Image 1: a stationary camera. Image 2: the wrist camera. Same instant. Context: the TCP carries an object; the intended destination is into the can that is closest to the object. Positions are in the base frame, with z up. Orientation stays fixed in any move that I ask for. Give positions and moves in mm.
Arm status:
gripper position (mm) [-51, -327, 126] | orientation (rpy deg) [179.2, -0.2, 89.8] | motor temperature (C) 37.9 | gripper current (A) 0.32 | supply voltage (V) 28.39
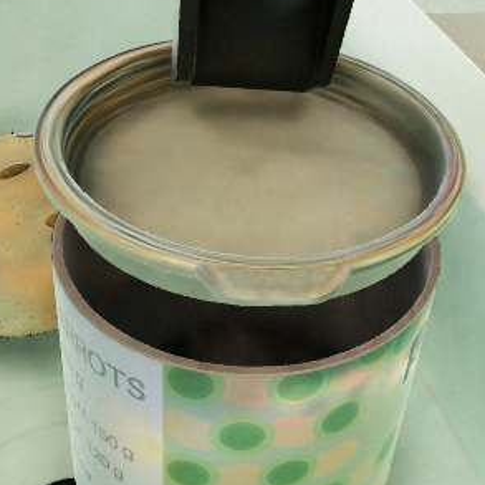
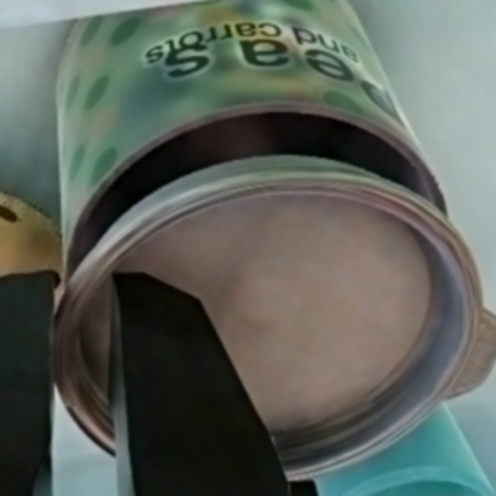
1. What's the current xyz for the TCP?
[-51, -327, 126]
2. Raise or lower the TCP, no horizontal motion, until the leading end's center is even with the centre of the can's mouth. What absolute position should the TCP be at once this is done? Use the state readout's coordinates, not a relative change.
[-51, -327, 116]
